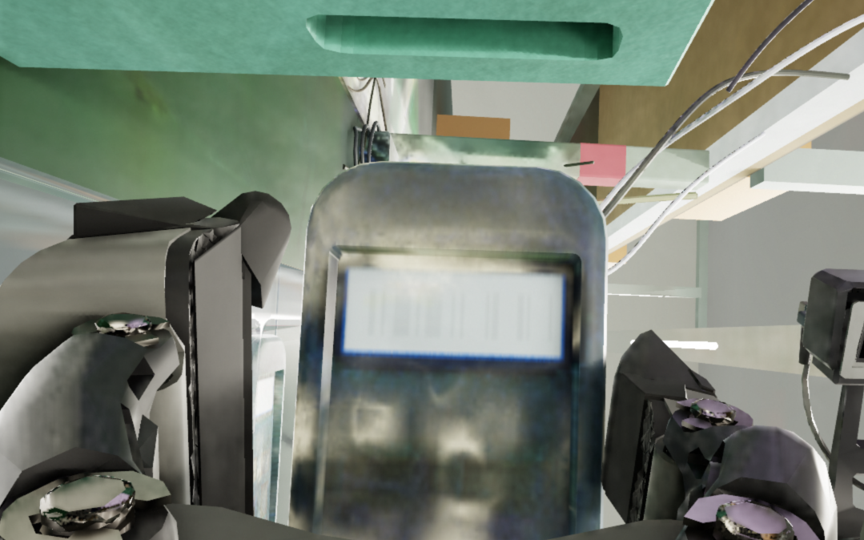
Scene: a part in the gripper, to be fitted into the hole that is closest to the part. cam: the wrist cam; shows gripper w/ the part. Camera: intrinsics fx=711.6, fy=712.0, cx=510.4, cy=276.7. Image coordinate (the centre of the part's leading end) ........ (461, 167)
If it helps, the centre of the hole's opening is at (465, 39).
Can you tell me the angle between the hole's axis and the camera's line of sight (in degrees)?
66°
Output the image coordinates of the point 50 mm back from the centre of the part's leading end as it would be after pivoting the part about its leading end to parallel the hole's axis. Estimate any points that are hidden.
(448, 447)
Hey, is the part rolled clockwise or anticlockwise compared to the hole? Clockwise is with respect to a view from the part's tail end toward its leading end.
Clockwise
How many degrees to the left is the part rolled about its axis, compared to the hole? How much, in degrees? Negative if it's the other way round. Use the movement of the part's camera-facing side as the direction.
-2
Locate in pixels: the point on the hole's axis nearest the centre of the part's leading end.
(459, 161)
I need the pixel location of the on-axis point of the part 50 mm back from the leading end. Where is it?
(450, 447)
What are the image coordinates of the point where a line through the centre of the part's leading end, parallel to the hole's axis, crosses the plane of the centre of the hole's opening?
(466, 47)
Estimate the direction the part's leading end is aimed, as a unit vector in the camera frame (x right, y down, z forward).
[0.03, -0.99, 0.11]
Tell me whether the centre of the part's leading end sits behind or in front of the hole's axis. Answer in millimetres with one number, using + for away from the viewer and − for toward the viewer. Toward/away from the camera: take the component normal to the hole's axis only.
3.7
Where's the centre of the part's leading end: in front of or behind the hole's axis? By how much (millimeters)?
Behind, 3.7 mm
